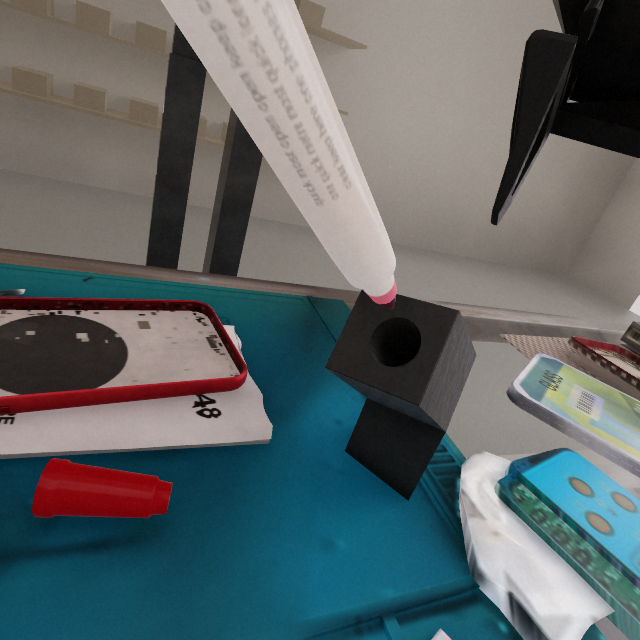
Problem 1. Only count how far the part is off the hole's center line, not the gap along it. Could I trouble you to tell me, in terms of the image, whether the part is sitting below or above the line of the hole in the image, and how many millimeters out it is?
Above, 2 mm
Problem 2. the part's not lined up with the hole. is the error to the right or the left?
to the right
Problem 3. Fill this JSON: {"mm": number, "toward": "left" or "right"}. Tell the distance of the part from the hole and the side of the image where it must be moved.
{"mm": 5, "toward": "left"}
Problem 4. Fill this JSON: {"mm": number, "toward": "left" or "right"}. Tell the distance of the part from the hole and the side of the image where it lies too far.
{"mm": 5, "toward": "right"}
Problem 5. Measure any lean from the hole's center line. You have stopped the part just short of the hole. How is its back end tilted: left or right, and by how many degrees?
Right, 4.0°
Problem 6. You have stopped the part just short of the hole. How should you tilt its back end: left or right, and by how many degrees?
Left, 4.0°
